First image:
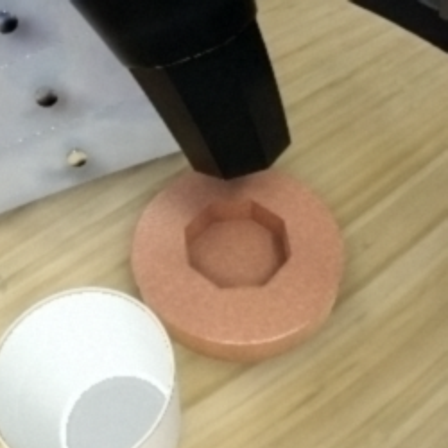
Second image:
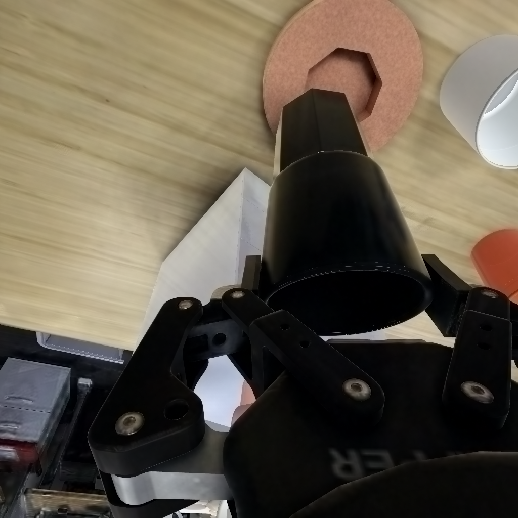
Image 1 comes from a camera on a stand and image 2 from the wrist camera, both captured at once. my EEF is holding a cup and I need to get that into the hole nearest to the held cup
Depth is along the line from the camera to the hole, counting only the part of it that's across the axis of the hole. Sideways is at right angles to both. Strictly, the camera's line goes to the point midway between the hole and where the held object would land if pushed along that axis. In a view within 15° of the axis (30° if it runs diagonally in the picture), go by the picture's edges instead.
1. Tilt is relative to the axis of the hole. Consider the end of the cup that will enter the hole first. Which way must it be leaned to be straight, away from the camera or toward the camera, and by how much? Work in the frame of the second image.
Away from the camera, 13°
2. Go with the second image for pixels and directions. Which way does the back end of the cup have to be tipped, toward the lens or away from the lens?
Toward the lens
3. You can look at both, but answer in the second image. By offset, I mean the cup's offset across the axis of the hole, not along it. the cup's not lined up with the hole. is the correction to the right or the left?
to the right
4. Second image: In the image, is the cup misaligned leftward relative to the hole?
Yes
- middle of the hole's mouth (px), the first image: (236, 241)
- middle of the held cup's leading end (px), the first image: (239, 145)
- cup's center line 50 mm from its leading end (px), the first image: (199, 55)
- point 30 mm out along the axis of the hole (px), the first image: (233, 203)
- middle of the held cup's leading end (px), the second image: (315, 125)
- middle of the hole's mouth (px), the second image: (340, 93)
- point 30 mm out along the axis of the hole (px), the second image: (349, 106)
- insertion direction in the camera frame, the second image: [0.00, -0.67, 0.74]
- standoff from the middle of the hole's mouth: 44.5 mm
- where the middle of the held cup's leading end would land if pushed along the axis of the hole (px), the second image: (308, 104)
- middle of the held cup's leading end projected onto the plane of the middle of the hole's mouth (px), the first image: (245, 205)
